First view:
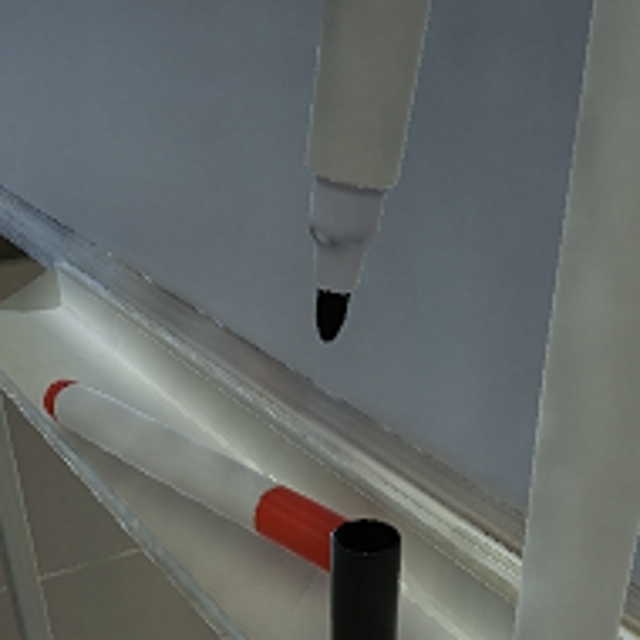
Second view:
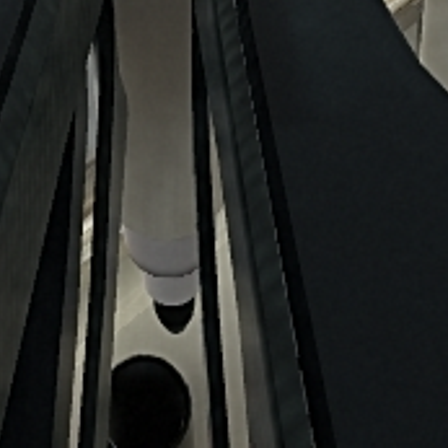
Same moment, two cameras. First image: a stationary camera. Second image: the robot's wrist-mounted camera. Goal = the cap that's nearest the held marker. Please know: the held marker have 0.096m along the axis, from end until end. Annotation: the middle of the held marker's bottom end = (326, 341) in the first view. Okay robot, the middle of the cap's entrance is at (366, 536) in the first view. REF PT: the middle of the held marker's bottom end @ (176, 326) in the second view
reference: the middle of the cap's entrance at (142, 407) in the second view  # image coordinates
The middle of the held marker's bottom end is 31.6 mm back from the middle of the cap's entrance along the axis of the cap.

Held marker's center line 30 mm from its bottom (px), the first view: (365, 81)
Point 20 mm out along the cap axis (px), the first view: (365, 412)
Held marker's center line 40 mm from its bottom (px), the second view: (157, 16)
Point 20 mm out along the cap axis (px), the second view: (132, 327)
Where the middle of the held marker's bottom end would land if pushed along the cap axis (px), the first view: (332, 552)
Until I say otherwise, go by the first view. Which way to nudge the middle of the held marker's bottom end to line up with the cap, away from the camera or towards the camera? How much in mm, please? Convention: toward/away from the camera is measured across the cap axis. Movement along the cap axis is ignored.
Away, 4.4 mm
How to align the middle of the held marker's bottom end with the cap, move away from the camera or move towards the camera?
Away
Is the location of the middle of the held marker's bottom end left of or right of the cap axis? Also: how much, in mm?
Left, 5.0 mm
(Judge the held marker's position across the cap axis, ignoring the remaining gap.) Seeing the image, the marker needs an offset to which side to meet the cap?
The right
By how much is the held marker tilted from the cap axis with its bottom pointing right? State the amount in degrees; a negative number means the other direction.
-10
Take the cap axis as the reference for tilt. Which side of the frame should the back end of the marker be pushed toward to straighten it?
Left
